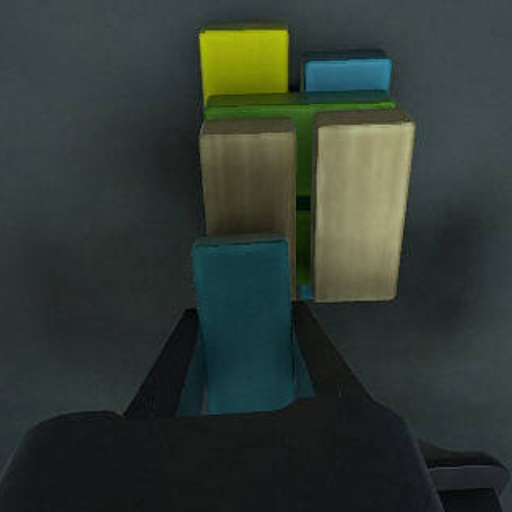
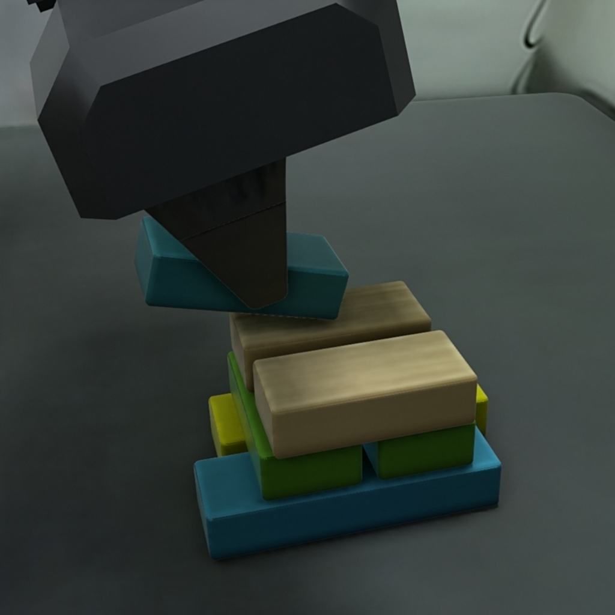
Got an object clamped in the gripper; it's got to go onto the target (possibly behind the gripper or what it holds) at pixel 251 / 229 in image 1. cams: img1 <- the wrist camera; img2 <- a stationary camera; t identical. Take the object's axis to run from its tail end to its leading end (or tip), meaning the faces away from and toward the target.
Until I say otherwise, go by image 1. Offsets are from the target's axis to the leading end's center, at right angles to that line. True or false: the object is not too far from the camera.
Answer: False
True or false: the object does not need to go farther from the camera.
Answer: True
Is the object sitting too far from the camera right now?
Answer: Yes
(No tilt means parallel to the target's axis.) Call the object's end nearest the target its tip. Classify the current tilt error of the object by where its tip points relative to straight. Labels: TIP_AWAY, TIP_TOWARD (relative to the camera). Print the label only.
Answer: TIP_AWAY
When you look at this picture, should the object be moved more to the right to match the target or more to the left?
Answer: right
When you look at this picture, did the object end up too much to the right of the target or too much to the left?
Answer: left
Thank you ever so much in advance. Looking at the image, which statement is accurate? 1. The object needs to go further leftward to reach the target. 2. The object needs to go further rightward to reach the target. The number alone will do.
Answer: 2
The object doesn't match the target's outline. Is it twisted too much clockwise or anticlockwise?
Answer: anticlockwise
